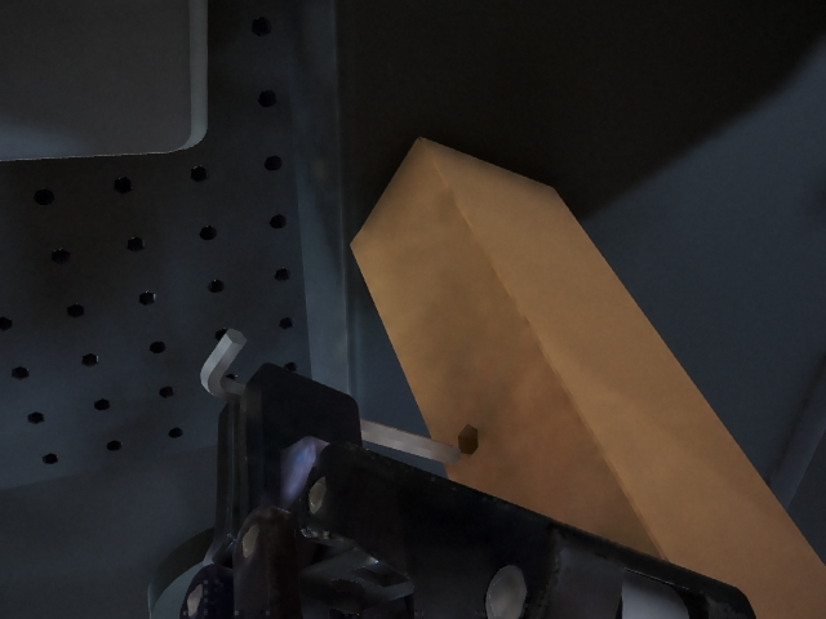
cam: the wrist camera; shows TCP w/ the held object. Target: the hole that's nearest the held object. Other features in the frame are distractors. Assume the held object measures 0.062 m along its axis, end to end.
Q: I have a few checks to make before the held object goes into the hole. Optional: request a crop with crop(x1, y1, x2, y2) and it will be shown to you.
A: crop(330, 350, 520, 540)
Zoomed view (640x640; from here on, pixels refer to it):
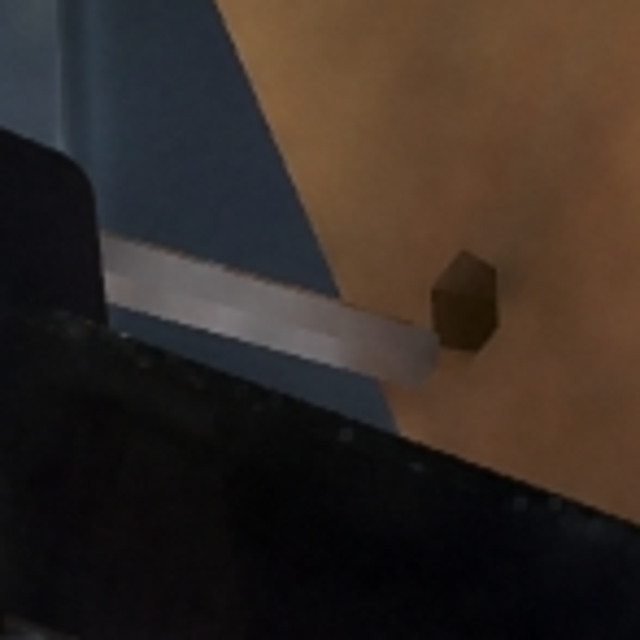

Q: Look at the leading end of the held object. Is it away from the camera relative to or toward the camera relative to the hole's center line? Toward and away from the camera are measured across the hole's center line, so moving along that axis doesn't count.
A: away

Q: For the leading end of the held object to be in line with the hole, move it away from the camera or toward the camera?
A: toward

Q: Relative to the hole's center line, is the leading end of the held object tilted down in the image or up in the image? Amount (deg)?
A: 6° down

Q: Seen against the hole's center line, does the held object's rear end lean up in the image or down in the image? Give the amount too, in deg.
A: 6° up

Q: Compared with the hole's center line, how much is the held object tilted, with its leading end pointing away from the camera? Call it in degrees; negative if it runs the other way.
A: +1

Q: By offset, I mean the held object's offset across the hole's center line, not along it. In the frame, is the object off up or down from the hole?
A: down

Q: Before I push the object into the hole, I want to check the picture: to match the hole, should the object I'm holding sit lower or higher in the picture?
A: higher
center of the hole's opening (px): (464, 307)
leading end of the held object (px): (419, 356)
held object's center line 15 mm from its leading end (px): (233, 302)
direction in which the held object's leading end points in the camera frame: [0.78, 0.31, 0.54]
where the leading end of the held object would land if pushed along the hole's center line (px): (448, 361)
